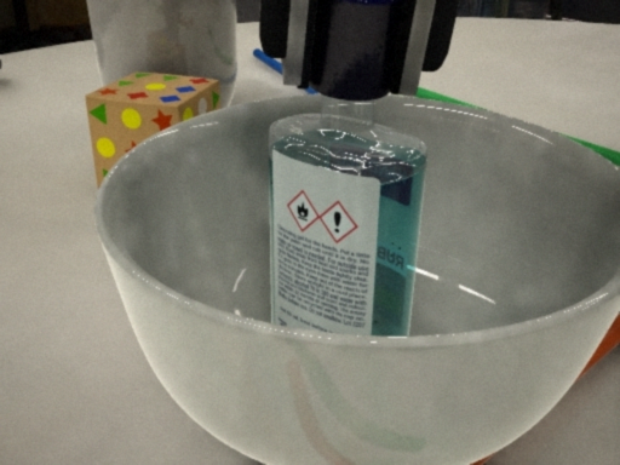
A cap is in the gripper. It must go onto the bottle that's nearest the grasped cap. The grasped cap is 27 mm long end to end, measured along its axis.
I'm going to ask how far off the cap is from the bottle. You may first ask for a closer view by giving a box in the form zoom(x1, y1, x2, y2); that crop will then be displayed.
zoom(250, 0, 460, 210)
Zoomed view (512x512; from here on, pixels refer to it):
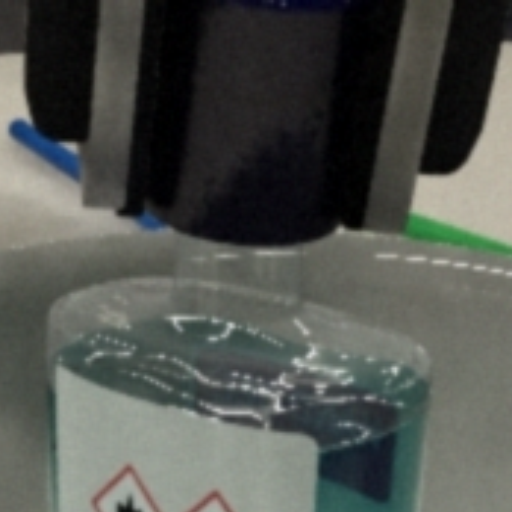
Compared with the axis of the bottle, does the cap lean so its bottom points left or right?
left
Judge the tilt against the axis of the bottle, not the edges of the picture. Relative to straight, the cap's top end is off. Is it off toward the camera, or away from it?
toward
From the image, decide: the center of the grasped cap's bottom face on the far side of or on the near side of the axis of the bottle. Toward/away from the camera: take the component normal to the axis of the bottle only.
near side
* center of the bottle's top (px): (234, 300)
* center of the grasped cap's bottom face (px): (241, 205)
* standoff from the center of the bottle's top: 11.9 mm
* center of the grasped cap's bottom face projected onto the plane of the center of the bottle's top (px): (237, 305)
